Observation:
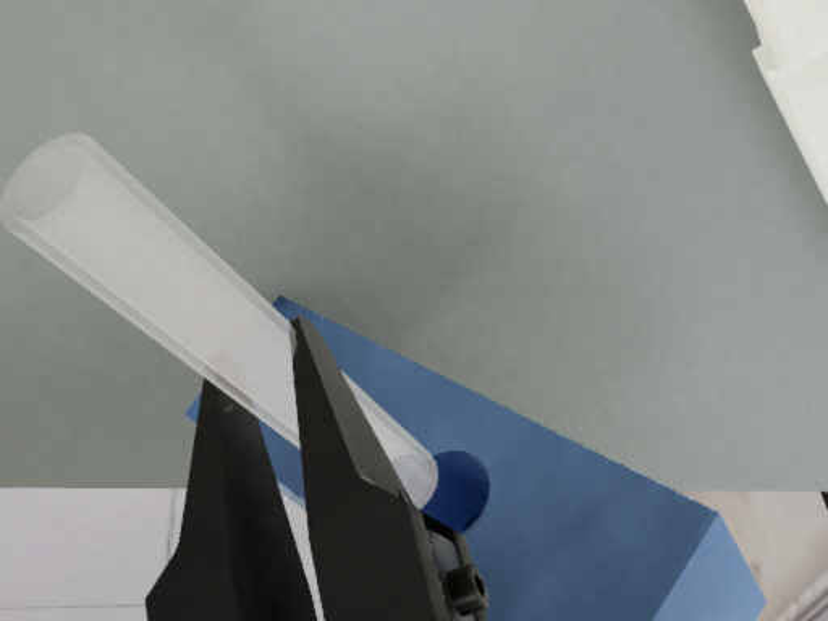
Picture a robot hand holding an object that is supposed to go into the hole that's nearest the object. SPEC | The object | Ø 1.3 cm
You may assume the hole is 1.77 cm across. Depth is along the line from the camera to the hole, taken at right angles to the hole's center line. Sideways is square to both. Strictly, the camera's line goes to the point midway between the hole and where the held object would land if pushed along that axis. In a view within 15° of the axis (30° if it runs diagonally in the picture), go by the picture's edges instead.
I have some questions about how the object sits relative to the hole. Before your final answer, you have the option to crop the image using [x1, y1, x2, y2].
[290, 411, 500, 621]
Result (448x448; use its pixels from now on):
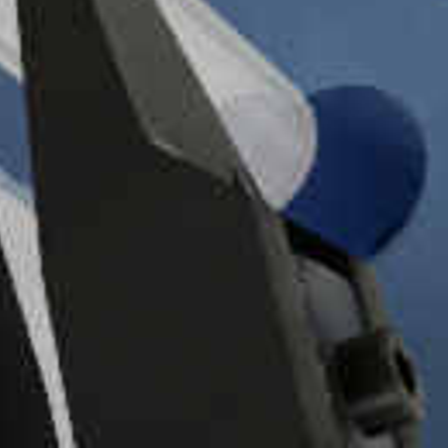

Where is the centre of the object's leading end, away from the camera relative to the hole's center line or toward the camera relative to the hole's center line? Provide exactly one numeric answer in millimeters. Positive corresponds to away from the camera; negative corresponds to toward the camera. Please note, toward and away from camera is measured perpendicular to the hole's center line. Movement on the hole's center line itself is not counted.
-0.3

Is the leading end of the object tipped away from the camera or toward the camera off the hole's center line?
Away

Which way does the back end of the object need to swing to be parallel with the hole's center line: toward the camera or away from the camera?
Away

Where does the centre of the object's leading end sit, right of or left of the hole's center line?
Left

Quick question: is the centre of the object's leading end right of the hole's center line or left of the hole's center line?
Left

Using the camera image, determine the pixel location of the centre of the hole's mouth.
(331, 177)

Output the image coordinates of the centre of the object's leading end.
(244, 148)

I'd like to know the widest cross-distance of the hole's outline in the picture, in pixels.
207 px

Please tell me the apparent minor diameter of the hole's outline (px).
167 px

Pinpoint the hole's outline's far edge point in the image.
(273, 119)

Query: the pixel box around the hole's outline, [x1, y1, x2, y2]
[240, 84, 425, 275]

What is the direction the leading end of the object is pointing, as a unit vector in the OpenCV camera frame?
[0.42, 0.49, 0.76]

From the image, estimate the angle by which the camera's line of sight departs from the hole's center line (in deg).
36°

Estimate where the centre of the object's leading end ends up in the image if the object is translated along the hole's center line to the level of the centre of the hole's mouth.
(305, 208)

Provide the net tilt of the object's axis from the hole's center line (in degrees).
5°
